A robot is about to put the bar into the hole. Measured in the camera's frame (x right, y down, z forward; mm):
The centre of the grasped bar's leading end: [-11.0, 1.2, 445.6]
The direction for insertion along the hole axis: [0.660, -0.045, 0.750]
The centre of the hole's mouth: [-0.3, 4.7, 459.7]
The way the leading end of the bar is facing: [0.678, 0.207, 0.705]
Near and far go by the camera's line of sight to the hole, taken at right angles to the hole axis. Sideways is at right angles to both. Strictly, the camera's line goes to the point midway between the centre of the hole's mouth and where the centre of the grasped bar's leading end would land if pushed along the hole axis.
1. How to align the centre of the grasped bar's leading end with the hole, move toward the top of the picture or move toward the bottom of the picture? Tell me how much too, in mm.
Down, 4.2 mm
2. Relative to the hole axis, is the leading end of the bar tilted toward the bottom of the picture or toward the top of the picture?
Down
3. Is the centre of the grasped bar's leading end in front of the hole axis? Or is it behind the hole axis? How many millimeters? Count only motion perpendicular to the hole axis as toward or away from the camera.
In front, 1.5 mm
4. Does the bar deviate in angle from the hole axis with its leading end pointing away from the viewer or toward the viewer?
Toward
